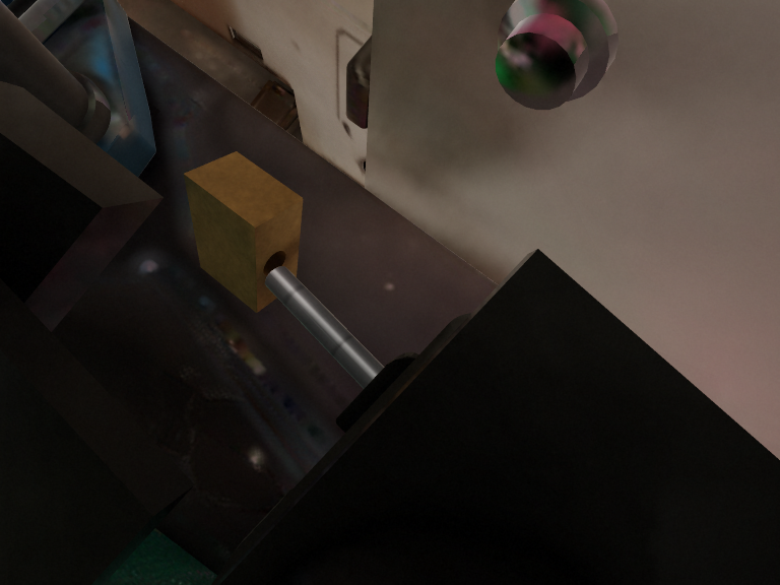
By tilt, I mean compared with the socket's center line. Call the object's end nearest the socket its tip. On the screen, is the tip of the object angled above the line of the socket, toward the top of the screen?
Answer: Yes
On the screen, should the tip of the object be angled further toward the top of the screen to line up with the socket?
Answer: No
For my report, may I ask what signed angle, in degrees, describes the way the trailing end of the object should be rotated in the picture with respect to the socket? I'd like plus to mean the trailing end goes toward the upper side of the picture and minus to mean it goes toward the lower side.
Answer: +7°
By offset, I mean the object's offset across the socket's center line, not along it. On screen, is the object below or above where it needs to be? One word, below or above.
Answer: below
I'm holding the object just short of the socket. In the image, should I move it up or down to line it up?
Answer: up
